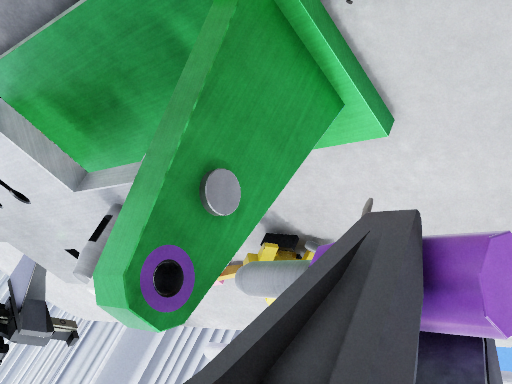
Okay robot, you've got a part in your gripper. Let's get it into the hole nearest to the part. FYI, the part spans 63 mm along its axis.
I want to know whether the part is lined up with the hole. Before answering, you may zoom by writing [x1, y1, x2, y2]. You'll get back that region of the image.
[100, 134, 350, 384]
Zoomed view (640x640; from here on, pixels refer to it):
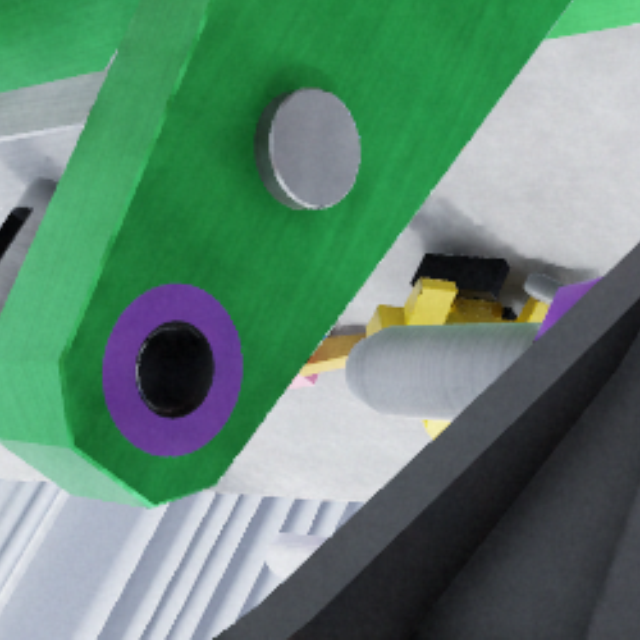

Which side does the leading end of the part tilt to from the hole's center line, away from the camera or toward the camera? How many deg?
8° away

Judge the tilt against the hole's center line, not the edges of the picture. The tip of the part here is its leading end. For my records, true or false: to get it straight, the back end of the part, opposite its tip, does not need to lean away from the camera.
False

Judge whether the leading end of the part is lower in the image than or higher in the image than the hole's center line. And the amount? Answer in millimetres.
0.3 mm higher

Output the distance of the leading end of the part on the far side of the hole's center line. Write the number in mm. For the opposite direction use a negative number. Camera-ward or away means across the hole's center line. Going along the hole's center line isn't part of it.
0.5

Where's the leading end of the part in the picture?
(370, 371)

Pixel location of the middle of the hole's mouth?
(175, 369)

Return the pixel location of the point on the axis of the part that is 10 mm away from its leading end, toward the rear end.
(438, 372)

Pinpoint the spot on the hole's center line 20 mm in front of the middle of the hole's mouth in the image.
(300, 372)

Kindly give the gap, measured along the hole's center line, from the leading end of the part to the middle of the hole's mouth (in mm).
29.0

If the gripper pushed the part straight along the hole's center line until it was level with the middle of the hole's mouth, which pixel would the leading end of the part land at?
(179, 367)
